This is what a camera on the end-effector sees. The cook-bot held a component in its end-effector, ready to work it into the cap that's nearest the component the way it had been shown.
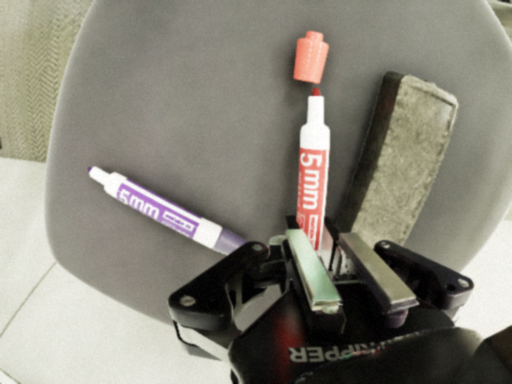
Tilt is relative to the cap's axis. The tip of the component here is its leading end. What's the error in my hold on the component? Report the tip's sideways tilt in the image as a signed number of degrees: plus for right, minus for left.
-10°
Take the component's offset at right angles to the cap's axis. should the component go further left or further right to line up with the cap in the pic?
further left
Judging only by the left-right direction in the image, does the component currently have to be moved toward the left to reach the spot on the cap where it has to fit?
Yes
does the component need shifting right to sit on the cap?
no
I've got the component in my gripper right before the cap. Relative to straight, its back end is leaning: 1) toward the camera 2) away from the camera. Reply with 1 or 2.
1
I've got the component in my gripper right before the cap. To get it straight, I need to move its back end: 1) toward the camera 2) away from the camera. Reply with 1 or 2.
2
